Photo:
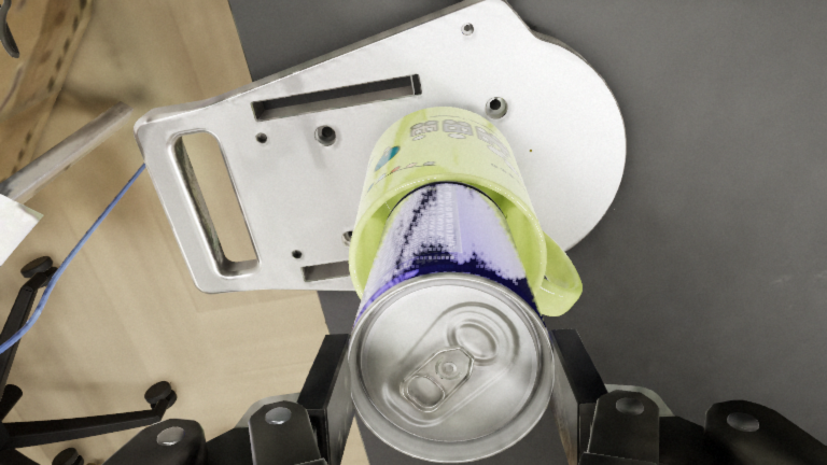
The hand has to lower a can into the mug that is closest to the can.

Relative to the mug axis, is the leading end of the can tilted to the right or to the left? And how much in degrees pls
1° right
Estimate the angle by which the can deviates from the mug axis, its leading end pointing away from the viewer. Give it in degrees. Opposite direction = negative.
12
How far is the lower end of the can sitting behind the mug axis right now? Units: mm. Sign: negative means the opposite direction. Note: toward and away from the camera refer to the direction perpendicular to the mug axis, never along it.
-17
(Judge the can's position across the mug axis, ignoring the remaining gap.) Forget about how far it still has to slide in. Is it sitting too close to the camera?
Yes
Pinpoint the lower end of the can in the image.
[446, 242]
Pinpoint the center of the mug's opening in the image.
[447, 265]
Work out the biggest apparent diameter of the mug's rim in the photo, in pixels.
186
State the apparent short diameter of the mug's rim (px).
157
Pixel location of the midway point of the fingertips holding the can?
[449, 358]
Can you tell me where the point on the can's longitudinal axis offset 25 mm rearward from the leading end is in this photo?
[446, 263]
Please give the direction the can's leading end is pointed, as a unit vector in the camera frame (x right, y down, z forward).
[0.04, -0.29, 0.96]
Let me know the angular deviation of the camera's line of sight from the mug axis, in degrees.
32
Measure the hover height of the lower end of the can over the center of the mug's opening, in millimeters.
10
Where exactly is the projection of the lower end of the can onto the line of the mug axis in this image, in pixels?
[448, 277]
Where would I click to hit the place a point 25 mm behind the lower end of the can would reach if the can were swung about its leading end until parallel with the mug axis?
[448, 275]
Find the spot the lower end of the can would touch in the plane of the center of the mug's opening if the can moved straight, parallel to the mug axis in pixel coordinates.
[445, 231]
